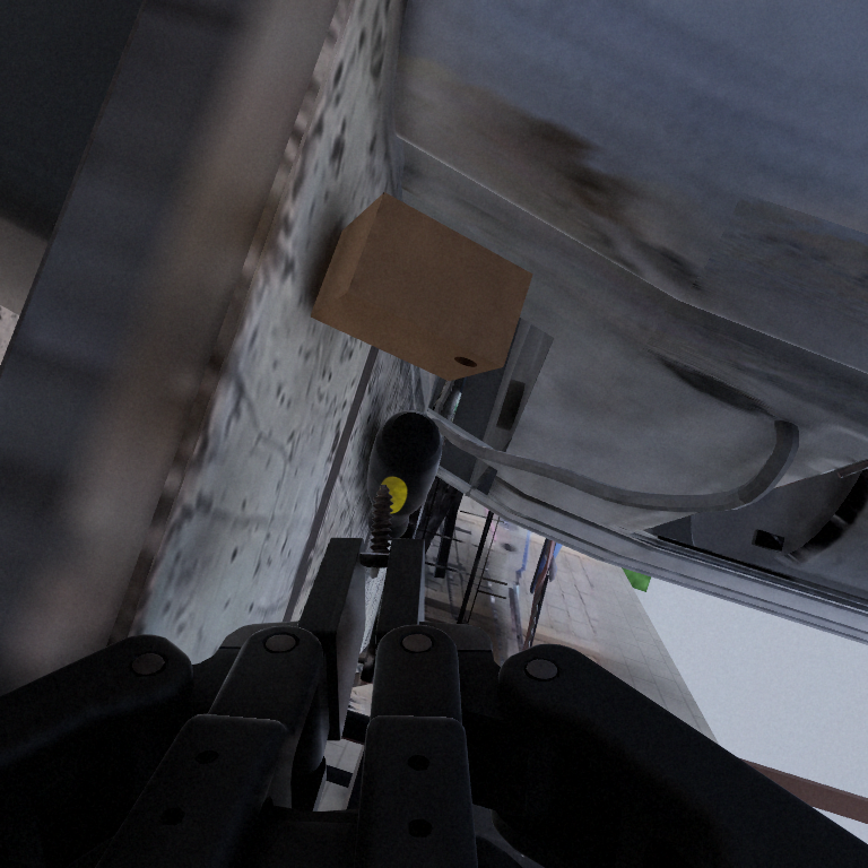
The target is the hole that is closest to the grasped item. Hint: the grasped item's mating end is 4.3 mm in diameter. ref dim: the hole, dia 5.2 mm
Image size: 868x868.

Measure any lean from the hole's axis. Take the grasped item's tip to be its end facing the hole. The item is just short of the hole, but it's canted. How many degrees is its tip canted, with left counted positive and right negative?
+15°

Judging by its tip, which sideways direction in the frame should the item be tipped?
Right

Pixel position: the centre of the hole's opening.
[465, 361]

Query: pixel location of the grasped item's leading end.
[383, 484]

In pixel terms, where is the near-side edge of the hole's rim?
[467, 358]

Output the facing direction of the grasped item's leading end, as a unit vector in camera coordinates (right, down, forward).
[0.05, -0.98, 0.18]

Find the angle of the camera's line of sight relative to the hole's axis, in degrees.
73°

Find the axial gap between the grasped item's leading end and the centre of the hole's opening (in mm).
31.3 mm

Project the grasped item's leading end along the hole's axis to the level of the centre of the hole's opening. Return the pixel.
[430, 346]

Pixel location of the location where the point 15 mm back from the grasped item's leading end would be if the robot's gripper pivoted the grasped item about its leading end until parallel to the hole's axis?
[359, 554]

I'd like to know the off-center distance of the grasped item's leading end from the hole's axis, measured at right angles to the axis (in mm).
8.5 mm
